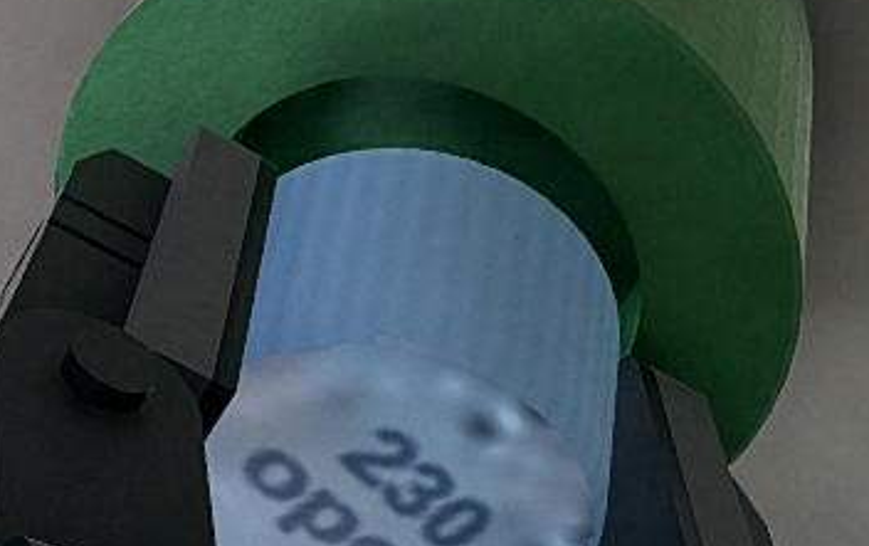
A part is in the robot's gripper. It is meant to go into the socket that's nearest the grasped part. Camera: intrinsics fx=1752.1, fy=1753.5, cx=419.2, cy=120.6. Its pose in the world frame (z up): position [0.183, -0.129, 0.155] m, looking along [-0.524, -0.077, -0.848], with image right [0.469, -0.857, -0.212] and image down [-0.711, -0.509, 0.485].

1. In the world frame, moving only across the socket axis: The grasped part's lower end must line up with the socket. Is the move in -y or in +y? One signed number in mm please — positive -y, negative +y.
-0.8
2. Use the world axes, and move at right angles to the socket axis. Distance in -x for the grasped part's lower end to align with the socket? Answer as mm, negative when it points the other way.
0.4
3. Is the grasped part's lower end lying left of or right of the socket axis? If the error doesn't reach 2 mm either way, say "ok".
ok
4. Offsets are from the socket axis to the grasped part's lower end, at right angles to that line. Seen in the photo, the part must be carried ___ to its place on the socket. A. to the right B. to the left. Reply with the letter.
B
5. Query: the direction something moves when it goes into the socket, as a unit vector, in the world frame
[0.00, 0.00, -1.00]
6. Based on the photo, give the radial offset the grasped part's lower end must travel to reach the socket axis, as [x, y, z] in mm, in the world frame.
[-0.4, 0.8, 0.0]
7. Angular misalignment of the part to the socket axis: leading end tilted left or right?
left
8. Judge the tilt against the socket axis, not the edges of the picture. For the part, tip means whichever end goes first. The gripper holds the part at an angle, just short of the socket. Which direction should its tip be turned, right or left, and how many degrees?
Right, 7 degrees
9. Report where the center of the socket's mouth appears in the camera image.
(412, 277)
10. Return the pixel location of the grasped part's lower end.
(409, 316)
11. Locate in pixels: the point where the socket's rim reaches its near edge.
(481, 92)
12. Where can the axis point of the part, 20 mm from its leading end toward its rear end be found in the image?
(377, 492)
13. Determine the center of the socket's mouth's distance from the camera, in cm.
14.8 cm
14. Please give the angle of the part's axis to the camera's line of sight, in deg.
40 degrees
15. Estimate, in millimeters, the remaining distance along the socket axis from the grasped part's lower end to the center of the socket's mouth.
5.3 mm
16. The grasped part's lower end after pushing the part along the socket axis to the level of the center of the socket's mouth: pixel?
(423, 279)
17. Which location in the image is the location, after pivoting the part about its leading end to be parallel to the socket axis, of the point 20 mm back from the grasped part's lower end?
(349, 478)
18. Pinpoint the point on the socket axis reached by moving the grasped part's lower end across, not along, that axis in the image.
(398, 314)
